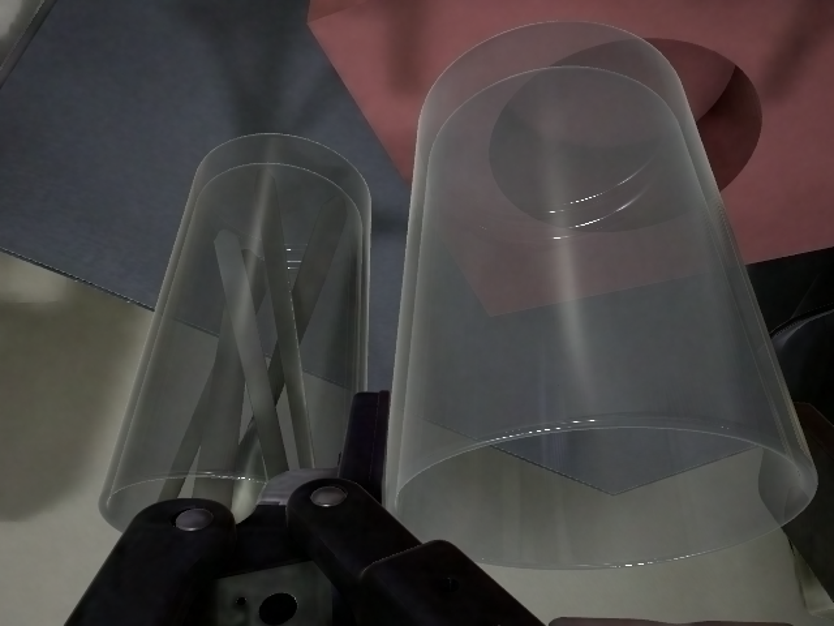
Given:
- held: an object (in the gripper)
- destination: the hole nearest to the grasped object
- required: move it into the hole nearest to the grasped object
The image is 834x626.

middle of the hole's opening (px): (621, 148)
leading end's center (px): (548, 125)
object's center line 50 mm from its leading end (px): (566, 293)
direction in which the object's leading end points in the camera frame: [0.01, -0.84, 0.54]
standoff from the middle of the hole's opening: 3.5 mm
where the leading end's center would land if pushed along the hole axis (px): (547, 115)
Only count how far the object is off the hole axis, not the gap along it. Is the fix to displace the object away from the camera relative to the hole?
Yes
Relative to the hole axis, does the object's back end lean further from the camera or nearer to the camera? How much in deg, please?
further, 1°
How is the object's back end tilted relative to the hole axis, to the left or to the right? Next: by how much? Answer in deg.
right, 1°
